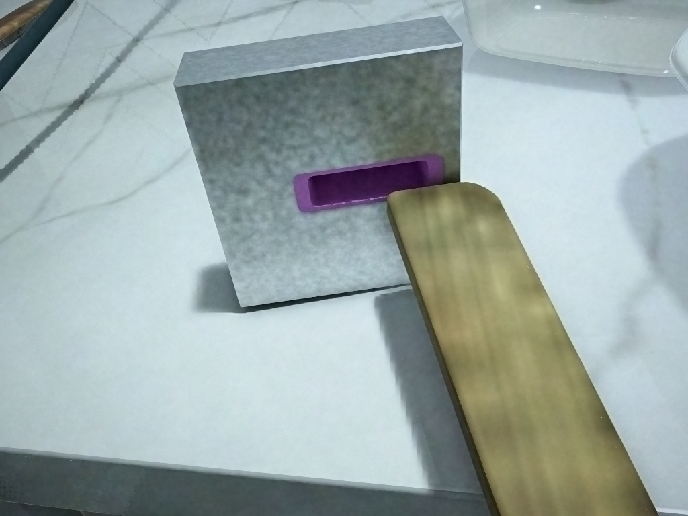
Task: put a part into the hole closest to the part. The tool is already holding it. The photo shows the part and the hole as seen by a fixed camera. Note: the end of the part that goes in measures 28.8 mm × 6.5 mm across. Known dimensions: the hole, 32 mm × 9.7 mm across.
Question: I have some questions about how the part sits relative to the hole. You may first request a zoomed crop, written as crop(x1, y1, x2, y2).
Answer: crop(250, 80, 640, 470)
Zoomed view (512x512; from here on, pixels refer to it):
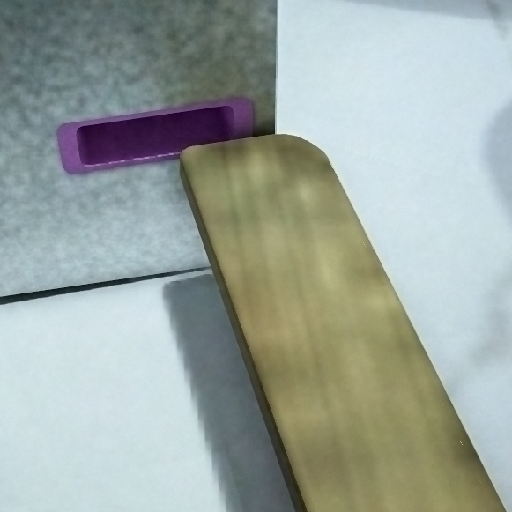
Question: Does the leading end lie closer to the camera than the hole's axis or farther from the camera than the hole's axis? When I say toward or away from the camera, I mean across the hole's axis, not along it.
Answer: Farther
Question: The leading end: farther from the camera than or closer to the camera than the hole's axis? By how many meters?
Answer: 0.0083 m farther
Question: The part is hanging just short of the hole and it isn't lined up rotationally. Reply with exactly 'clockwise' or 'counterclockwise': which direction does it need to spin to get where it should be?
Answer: counterclockwise
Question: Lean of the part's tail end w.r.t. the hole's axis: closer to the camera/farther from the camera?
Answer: Farther
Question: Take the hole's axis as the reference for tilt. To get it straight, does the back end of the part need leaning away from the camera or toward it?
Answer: Toward the camera
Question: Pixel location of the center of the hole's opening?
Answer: (156, 136)
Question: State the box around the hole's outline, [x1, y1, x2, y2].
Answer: [74, 104, 234, 167]
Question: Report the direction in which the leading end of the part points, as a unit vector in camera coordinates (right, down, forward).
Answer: [-0.11, -0.66, 0.74]
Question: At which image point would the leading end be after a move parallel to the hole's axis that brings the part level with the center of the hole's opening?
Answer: (244, 142)
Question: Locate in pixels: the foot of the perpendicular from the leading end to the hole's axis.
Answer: (157, 141)
